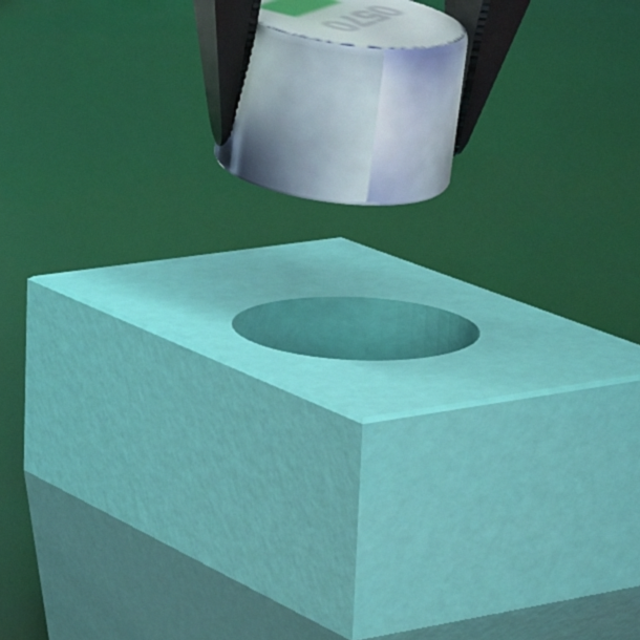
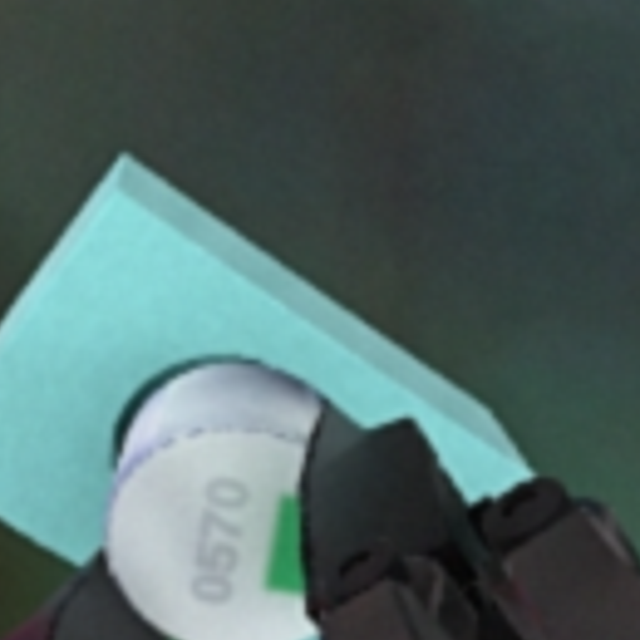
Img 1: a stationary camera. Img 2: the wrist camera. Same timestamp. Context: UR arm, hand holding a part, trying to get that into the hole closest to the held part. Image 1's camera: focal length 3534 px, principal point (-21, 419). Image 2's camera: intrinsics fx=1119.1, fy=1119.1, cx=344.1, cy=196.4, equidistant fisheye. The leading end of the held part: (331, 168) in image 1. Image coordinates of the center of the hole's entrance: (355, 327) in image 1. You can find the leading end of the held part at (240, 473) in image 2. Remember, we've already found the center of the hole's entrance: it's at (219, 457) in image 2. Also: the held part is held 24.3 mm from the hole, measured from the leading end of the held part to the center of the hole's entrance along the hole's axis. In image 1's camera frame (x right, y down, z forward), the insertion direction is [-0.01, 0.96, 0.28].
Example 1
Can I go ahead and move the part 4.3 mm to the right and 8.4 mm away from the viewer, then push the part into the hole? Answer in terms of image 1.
Not yet. Swing the part's rear end 5 degrees to the left and 4 degrees away from the viewer, pivoting on its leading end. Then make that move, and slide it straight in.
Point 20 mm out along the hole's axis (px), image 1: (362, 188)
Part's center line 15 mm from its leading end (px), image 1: (346, 62)
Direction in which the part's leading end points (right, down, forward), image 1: [-0.10, 0.93, 0.36]
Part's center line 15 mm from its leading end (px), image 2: (235, 523)
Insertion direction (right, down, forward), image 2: [-0.16, -0.22, 0.96]
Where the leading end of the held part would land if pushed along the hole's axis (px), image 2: (229, 403)
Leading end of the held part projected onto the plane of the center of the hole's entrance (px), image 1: (323, 341)
